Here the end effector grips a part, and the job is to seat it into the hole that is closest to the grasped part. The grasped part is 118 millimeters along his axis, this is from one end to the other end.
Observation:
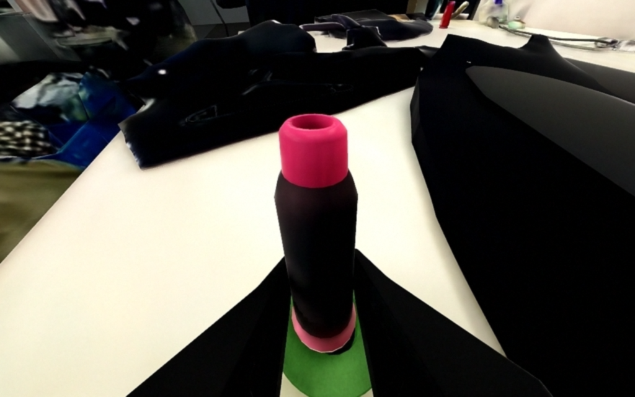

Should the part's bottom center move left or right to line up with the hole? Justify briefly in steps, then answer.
Bottom at (323, 313), hole at (331, 316)
Gap along the axis ≈ 16.8 mm
Pushed straight in, it lands at (323, 319)
Its miss has a component of 7.3 px left
Scale that way ≈ 1.42 px/mm
Offset = 7.3 / 1.42 = 5.1 mm
Final answer: Right
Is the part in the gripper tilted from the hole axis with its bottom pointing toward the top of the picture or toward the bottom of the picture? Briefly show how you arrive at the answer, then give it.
Bottom at (323, 313)
50 mm back along its center line: (322, 269)
If it were straight, that would be at (323, 286)
The difference has a component of 17.3 px toward the top of the picture
At about 2.19 px/mm, that's 17.3 / 2.19 = 7.9 mm
Its top leans asin(7.9 / 50) = 9° that way, so its bottom points toward the bottom of the picture
Final answer: Down
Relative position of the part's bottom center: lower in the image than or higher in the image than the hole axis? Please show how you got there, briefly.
Bottom at (323, 313), hole at (331, 316)
Gap along the axis ≈ 16.8 mm
Pushed straight in, it lands at (323, 319)
Its miss has a component of 3.2 px toward the bottom of the picture
Scale that way ≈ 1.64 px/mm
Offset = 3.2 / 1.64 = 2.0 mm
Final answer: Lower
